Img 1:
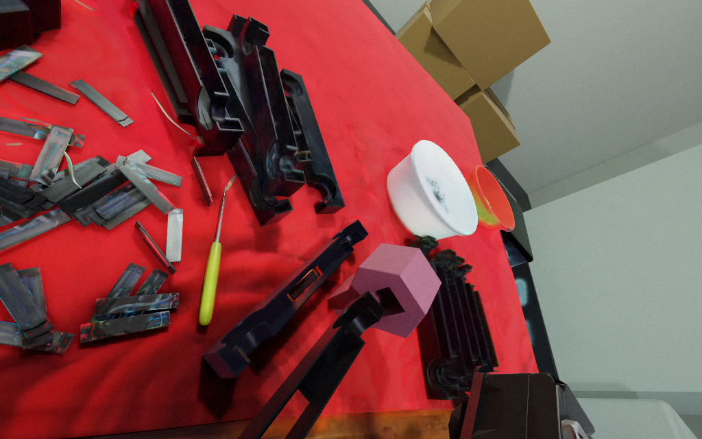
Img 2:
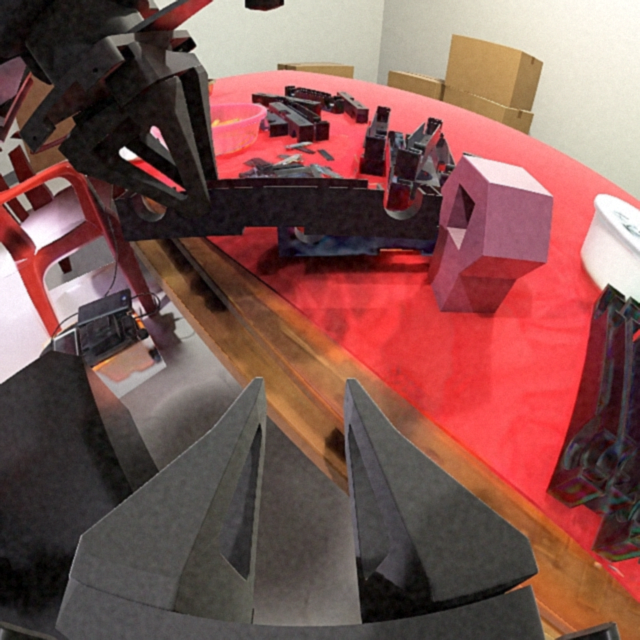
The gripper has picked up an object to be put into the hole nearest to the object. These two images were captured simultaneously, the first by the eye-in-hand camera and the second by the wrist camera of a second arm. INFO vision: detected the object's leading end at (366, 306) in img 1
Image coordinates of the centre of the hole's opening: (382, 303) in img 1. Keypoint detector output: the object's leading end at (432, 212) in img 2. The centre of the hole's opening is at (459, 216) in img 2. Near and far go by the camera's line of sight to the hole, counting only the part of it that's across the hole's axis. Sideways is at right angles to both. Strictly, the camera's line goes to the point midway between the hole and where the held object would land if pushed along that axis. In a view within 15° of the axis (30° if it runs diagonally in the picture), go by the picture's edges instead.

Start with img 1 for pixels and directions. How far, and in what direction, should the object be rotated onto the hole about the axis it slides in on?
9 degrees clockwise
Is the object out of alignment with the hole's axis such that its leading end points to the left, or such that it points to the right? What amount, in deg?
left, 1°
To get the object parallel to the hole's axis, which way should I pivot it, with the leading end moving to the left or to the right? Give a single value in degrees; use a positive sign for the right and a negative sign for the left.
1
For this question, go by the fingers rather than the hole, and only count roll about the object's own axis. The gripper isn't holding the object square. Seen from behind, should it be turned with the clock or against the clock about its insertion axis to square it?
It should be turned with the clock.
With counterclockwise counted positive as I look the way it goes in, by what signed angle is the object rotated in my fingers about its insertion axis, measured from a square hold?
9°
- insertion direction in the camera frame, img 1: [0.52, -0.39, 0.76]
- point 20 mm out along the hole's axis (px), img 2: (429, 212)
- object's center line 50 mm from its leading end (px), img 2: (352, 206)
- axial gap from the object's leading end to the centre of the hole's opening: 14.3 mm
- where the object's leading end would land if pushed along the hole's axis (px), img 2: (453, 214)
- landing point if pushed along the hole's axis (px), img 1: (374, 296)
